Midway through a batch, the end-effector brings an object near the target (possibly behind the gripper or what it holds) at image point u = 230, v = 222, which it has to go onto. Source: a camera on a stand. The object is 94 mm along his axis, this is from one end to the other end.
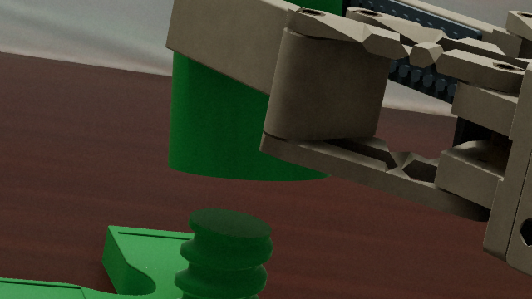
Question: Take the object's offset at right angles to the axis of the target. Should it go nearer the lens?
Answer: No

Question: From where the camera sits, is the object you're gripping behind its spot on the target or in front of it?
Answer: In front

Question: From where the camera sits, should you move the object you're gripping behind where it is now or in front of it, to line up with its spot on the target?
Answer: Behind

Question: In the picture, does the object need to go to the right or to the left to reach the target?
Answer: It needs to go to the left.

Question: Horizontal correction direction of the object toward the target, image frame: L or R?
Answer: L

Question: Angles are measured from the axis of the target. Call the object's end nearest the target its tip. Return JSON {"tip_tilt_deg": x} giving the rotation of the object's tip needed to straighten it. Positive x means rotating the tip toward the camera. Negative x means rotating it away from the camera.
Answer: {"tip_tilt_deg": -8}

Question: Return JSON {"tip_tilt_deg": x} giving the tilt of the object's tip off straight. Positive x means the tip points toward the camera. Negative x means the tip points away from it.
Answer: {"tip_tilt_deg": 8}

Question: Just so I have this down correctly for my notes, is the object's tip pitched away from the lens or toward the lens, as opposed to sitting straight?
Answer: Toward

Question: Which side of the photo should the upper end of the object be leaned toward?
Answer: The right.

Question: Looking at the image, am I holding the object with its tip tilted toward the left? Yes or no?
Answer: No

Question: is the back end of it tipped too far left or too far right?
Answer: left
